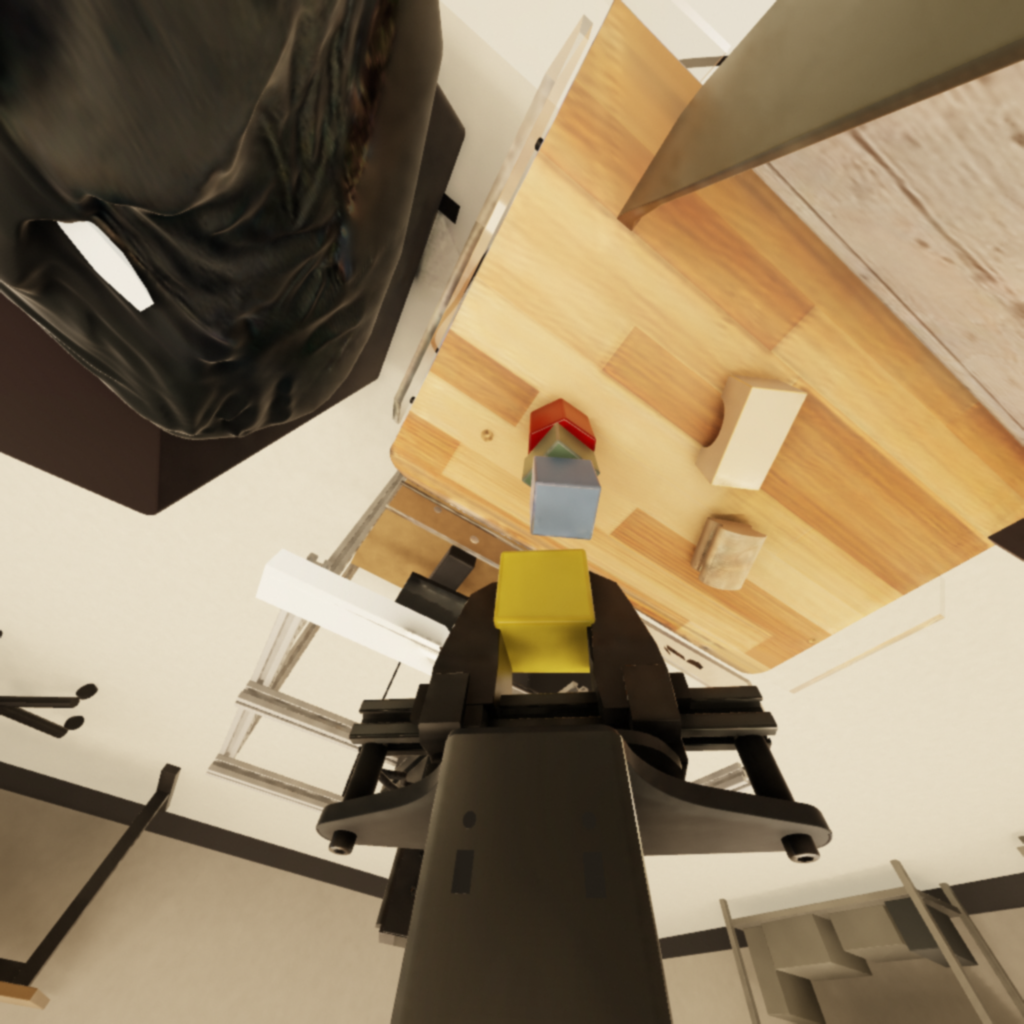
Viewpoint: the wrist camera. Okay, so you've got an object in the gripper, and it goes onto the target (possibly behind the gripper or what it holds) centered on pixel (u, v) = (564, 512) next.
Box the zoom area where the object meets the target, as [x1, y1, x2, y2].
[430, 430, 670, 670]
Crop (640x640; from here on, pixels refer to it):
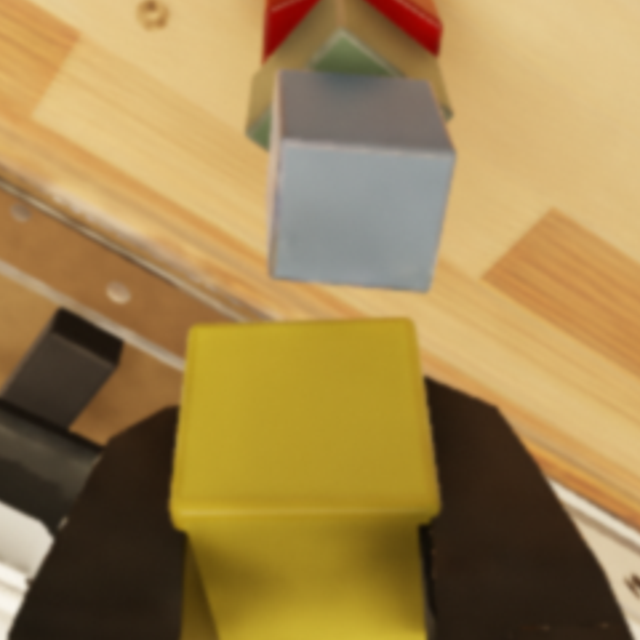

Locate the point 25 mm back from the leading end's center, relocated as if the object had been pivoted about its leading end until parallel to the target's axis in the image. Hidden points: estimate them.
(304, 538)

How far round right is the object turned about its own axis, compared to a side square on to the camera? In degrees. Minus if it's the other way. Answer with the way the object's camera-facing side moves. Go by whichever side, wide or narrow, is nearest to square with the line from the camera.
-4

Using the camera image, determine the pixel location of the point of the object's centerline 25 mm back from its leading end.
(306, 554)

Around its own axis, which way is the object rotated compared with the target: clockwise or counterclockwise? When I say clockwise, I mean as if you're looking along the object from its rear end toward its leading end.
counterclockwise

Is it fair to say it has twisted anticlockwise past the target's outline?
Yes

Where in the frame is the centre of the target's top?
(358, 220)

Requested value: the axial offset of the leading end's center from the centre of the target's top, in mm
42.1 mm

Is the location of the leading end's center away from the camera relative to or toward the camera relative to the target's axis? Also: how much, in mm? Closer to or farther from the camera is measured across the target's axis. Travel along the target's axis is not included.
away, 0.8 mm

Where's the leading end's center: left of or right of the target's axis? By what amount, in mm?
left, 8.1 mm

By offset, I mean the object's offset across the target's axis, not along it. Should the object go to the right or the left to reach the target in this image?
The right

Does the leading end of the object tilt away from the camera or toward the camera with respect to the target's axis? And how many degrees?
toward, 7°

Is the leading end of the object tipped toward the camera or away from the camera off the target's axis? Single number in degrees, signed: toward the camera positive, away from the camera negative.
7

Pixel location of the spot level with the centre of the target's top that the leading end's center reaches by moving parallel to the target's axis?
(310, 225)

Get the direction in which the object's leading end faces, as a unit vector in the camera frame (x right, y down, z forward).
[0.07, -0.63, 0.77]

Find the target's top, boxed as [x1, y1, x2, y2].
[266, 138, 459, 297]

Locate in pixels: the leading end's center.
(307, 391)

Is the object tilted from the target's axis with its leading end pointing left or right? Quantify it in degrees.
0°

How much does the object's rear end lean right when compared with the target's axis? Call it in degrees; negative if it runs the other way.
0
